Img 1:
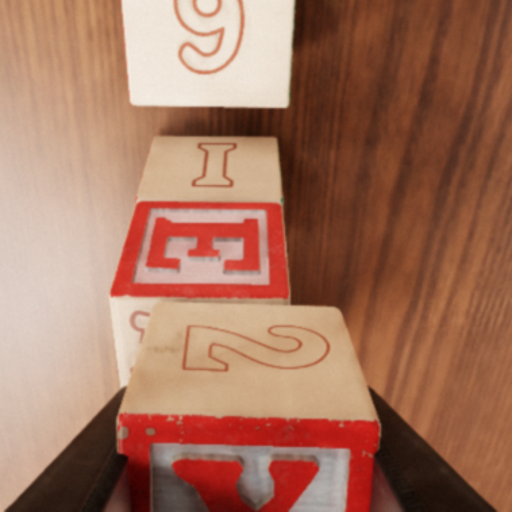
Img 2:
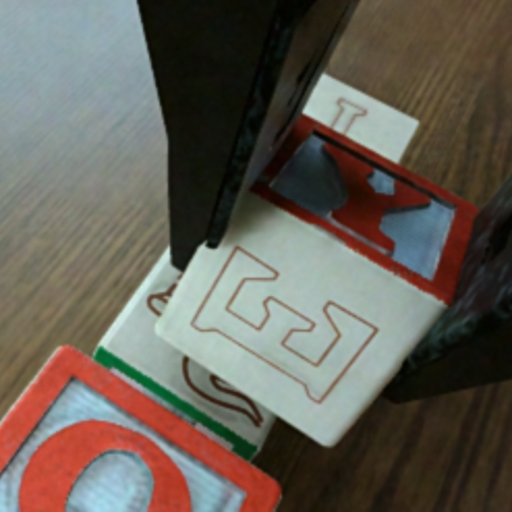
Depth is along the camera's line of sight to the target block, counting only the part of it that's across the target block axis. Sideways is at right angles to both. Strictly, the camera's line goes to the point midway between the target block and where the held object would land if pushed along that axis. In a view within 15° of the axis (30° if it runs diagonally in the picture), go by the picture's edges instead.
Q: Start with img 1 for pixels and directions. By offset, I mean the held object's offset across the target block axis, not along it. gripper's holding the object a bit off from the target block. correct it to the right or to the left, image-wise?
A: to the left
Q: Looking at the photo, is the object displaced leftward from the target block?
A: No
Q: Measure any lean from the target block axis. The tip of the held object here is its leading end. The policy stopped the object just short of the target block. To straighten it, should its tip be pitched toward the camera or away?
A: Its tip should be pitched toward the camera.
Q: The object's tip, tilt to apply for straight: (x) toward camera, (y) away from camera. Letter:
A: x
